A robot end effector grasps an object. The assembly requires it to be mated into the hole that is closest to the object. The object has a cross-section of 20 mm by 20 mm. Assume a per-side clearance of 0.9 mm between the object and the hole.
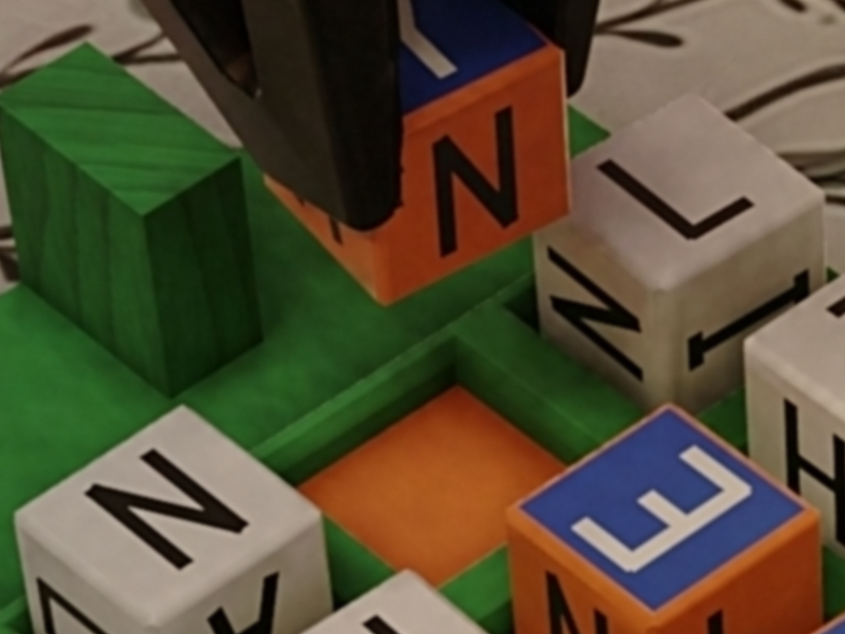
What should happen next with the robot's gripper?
Twist the object 7° anticlockwise, as seen from its back end. Then push it straight in.
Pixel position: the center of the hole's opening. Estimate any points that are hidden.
[441, 461]
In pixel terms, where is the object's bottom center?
[417, 201]
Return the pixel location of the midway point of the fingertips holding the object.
[423, 127]
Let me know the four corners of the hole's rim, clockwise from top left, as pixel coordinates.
[260, 460], [454, 335], [623, 461], [426, 592]
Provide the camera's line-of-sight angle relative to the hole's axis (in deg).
46°
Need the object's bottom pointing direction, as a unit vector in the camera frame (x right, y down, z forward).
[0.09, 0.69, 0.72]
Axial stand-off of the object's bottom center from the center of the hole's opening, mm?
31.8 mm
